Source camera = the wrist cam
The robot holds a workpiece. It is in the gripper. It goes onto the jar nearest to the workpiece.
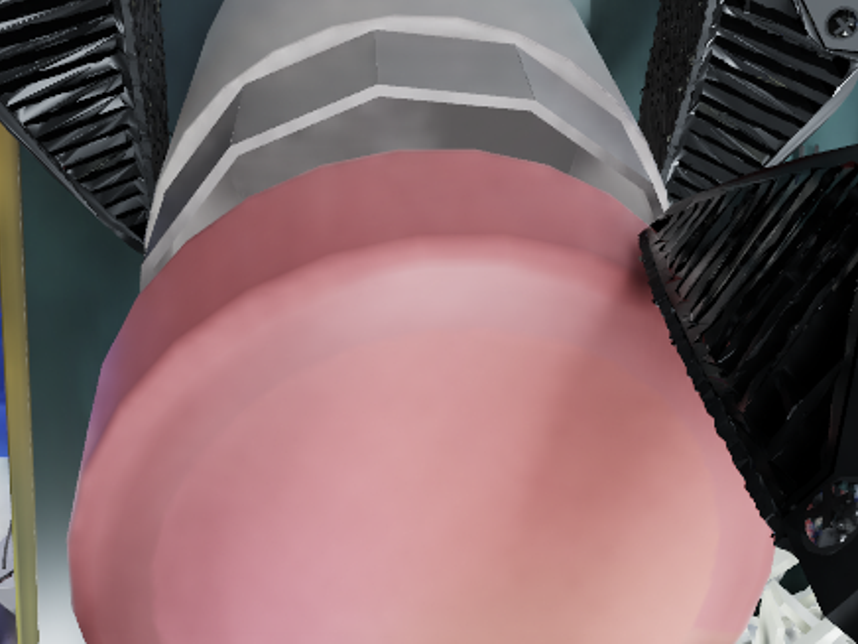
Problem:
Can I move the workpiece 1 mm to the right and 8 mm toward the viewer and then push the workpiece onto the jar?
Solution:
No. Swing the workpiece's rear end 4 deg to the left and 2 deg toward the viewer, pivoting on its leading end. Then make that move, and push it straight on.
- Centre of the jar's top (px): (424, 352)
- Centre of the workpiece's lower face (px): (421, 432)
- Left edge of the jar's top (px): (133, 377)
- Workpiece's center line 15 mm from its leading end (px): (434, 506)
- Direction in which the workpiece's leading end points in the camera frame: [-0.20, -0.41, 0.89]
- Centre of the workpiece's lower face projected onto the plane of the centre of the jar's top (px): (420, 409)
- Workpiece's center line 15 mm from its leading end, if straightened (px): (426, 502)
